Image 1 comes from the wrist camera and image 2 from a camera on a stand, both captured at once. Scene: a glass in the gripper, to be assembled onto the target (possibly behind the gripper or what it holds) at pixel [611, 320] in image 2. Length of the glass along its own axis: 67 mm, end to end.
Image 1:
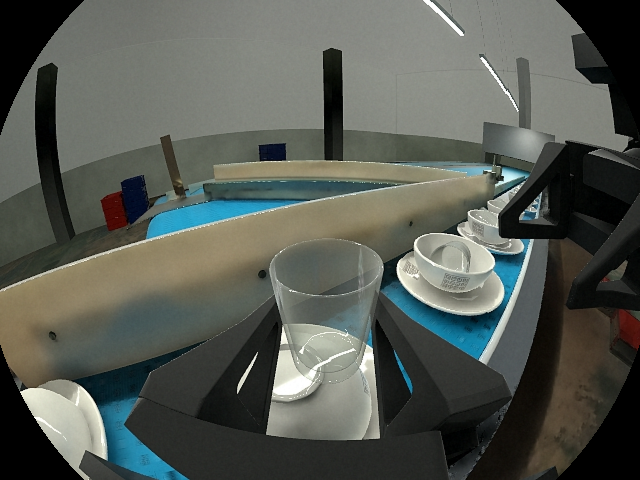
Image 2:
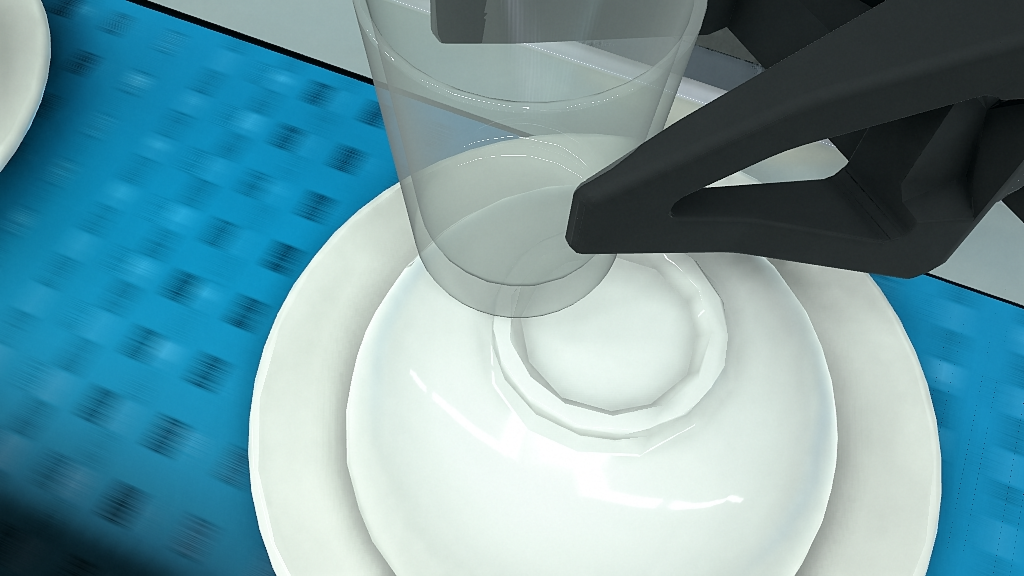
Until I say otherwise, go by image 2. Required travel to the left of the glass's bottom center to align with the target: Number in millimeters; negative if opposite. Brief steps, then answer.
Bottom at (517, 233), target at (611, 320)
Gap along the axis ≈ 2.7 mm
Pushed straight on, it lands at (517, 240)
Its miss has a component of 103.8 px to the left
Scale that way ≈ 5.07 px/mm
Offset = 103.8 / 5.07 = 20.5 mm
Answer: -20.5
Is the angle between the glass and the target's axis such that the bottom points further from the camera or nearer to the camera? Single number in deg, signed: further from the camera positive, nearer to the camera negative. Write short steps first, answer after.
Bottom at (517, 233)
50 mm back along its center line: (525, 56)
If it were straight, that would be at (524, 52)
The difference has a component of 3.2 px nearer to the camera
At about 4.91 px/mm, that's 3.2 / 4.91 = 0.7 mm
Its upper end leans asin(0.7 / 50) = 1° that way, so its bottom points further from the camera
Answer: 1
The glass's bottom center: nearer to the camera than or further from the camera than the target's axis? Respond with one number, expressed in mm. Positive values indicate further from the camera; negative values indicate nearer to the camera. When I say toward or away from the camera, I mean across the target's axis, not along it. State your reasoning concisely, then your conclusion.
Image 2: bottom at (517, 233), target at (611, 320)
Image 1: bottom at (327, 357), target at (285, 367)
Let g be the gap along the axis, d the offset away from image 2's camera, and s the offset to the right in image 2
s ≈ -20.5 mm
In image 2 it looks 12.5 mm out along the axis: 0.48 g + 0.87 d + 0.11 s = 12.5
In image 1 it looks 1.1 mm out along the axis: 0.56 g - 0.67 d - 0.48 s = 1.1
Solving: g = 2.8 mm, d = 15.4 mm
Answer: 15.4
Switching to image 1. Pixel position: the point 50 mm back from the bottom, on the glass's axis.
(327, 292)
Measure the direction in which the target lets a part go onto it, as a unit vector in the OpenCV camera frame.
[0.01, 0.91, 0.42]
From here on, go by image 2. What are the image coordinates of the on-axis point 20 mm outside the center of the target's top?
(624, 267)
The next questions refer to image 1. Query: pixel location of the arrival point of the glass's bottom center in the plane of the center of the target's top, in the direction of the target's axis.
(327, 360)
